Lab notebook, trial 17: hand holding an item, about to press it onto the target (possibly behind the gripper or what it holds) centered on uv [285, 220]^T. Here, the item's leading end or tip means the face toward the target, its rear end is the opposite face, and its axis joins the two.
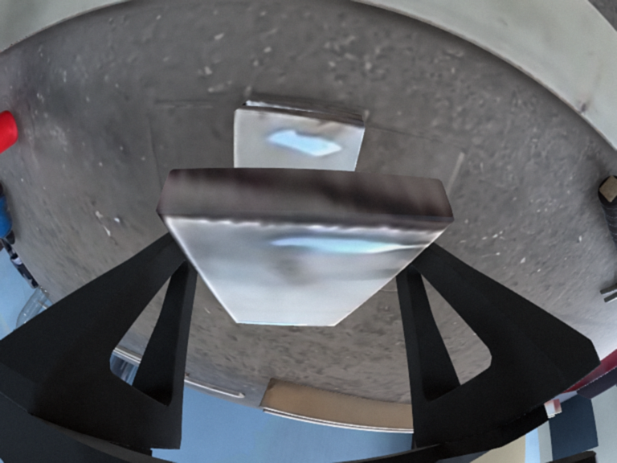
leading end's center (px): (291, 272)
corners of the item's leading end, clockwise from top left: (166, 160), (441, 179), (334, 308), (236, 305)
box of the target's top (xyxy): [230, 107, 366, 292]
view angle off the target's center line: 41 degrees
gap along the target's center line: 59 mm
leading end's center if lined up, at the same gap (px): (262, 285)
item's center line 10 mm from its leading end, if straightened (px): (287, 288)
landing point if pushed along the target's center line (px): (309, 205)
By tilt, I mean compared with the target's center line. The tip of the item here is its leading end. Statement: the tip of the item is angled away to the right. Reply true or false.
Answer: false
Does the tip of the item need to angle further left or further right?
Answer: Further right
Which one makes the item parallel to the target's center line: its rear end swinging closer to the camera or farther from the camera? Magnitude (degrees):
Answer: closer, 17 degrees
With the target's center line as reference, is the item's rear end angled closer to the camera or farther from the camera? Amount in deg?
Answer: farther, 17 degrees
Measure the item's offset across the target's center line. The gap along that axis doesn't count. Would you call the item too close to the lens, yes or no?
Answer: Yes
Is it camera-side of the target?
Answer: Yes.
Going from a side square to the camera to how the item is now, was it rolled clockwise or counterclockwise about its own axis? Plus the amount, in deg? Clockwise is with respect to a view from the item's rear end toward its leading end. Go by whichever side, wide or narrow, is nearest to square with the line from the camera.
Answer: clockwise, 3 degrees
